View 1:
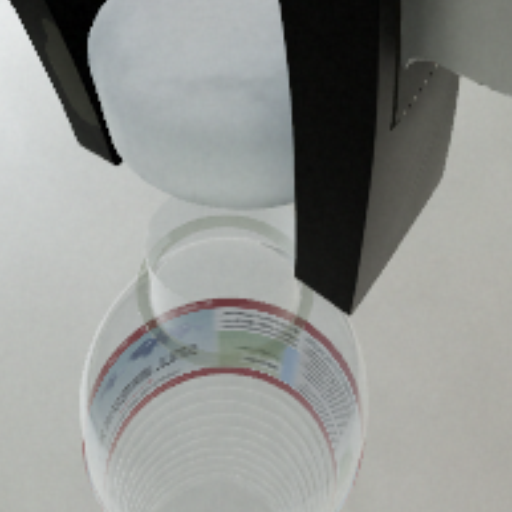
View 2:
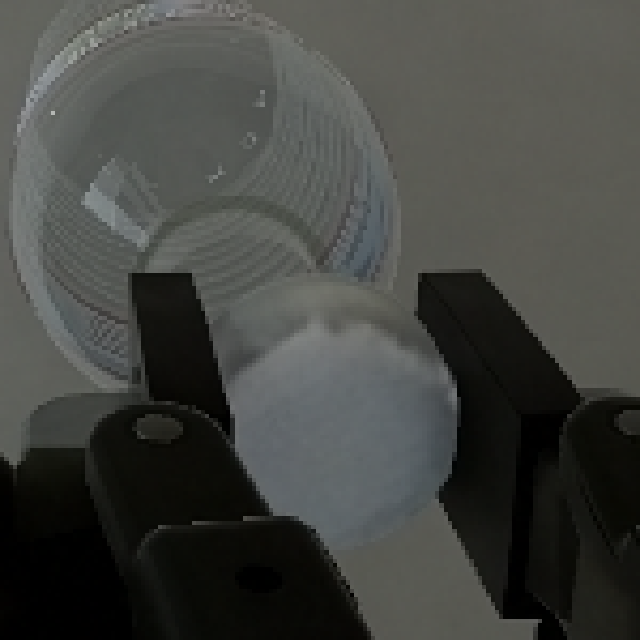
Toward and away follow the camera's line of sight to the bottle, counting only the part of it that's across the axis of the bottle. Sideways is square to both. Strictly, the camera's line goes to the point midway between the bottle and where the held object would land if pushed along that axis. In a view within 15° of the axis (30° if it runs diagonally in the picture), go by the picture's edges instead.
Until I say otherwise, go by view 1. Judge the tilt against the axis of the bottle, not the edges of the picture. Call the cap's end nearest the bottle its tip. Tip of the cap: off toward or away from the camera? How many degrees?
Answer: Away, 4°
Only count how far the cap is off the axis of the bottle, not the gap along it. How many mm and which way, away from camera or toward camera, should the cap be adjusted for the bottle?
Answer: 3 mm away from the camera.
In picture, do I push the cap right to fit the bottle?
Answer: No
